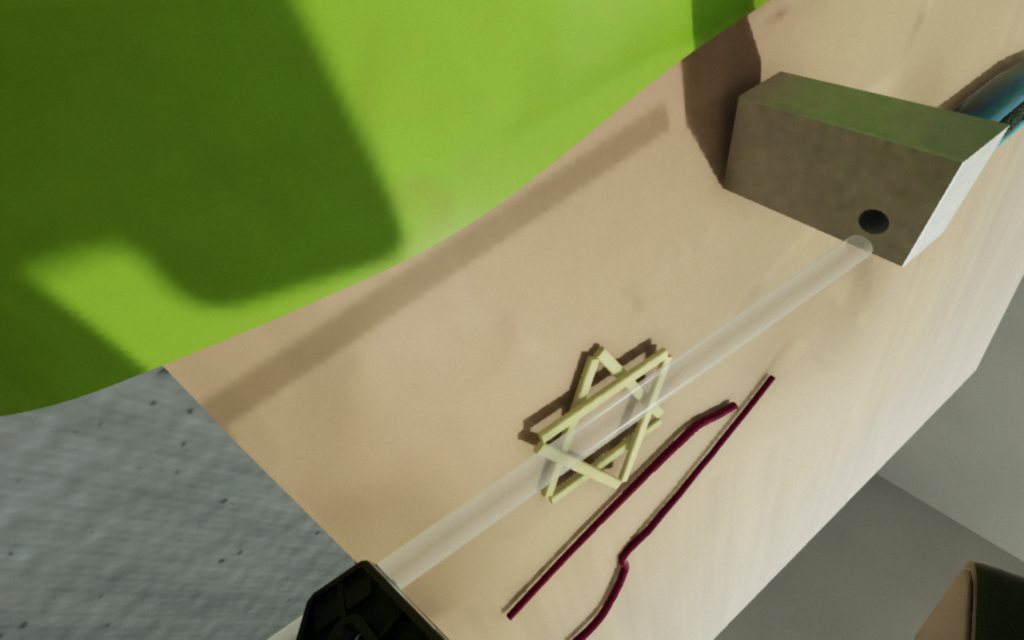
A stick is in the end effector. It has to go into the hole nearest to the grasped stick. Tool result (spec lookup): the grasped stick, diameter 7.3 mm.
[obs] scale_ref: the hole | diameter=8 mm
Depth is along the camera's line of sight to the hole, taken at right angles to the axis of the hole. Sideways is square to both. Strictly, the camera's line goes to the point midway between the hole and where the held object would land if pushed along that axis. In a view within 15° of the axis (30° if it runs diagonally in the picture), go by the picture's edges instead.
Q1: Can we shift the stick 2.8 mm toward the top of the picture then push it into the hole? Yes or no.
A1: No. Swing the stick's rear end 3° toward the bottom of the picture and 3° nearer to the camera, pivoting on its leading end. Then make that move, and push it straight in.
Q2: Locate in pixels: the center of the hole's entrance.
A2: [873, 222]
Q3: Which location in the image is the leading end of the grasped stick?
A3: [859, 246]
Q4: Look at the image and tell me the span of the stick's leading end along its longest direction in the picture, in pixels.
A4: 28 px
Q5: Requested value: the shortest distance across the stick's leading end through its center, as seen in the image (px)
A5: 21 px
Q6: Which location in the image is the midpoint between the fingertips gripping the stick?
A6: [357, 594]
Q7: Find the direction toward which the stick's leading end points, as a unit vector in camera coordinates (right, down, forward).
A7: [0.83, -0.51, 0.21]
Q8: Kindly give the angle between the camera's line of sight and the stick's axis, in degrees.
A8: 43°
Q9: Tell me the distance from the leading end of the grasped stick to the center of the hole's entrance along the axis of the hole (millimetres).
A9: 10.9 mm
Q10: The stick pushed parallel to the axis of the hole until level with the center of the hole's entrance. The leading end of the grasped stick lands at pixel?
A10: [881, 228]
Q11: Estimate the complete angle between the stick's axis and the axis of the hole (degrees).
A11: 4°
